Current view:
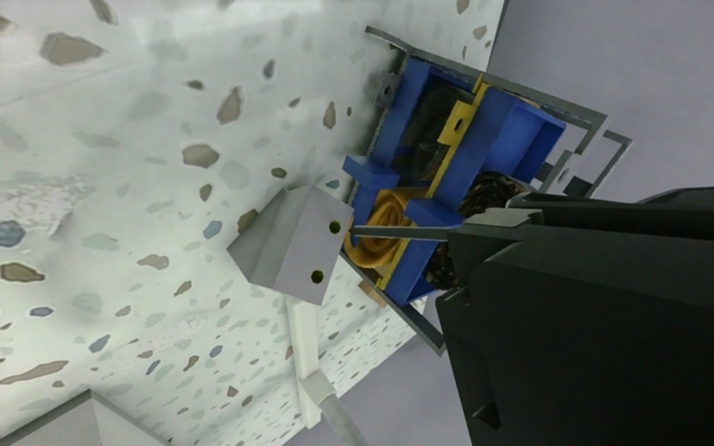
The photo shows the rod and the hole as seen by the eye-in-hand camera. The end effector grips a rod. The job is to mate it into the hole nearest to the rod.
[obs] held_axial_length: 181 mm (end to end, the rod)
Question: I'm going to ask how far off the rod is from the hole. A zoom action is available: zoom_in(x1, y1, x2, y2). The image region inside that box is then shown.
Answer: zoom_in(300, 190, 400, 290)
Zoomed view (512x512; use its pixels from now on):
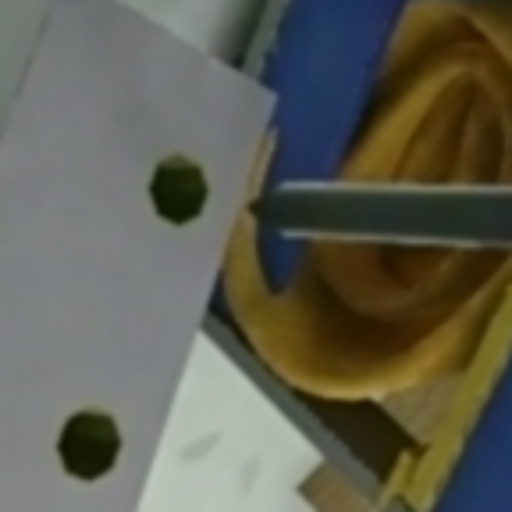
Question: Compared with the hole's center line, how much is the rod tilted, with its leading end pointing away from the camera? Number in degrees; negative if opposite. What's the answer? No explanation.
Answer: -1
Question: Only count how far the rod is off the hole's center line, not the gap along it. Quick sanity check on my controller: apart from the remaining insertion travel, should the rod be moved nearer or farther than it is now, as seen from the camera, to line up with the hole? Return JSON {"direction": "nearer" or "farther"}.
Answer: {"direction": "nearer"}
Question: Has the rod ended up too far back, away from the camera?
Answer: Yes
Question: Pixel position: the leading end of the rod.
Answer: (251, 207)
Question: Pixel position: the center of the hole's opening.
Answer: (179, 189)
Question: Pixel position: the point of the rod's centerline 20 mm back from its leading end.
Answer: (351, 211)
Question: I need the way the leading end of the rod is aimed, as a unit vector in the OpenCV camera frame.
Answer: [-0.62, 0.00, 0.79]
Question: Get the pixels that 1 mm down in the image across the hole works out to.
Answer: 7.5
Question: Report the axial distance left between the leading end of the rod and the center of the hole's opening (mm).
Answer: 12.6
